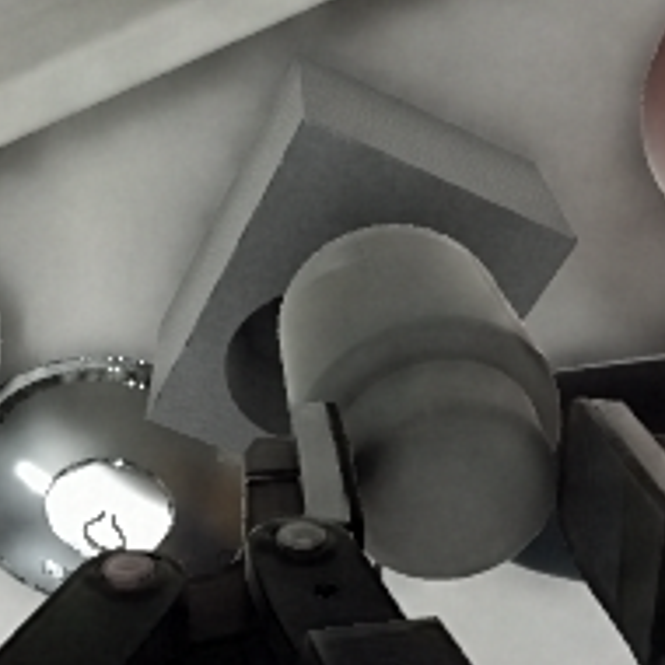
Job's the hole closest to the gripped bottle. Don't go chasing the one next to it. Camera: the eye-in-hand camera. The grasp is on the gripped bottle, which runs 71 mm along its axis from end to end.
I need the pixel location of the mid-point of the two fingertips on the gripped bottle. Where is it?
x=445, y=461

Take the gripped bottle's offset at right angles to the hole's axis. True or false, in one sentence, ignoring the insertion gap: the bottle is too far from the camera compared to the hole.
False, it is not too far from the camera.

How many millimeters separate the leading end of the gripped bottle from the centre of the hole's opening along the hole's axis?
20.8 mm

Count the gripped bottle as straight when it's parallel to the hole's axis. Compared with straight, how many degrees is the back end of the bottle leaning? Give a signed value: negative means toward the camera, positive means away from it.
-10°

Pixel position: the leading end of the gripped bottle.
x=387, y=320

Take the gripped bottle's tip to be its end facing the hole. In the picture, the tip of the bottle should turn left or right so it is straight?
right

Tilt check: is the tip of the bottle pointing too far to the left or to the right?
left

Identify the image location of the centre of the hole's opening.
x=323, y=368

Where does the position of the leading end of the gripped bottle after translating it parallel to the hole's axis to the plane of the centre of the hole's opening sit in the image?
x=377, y=272
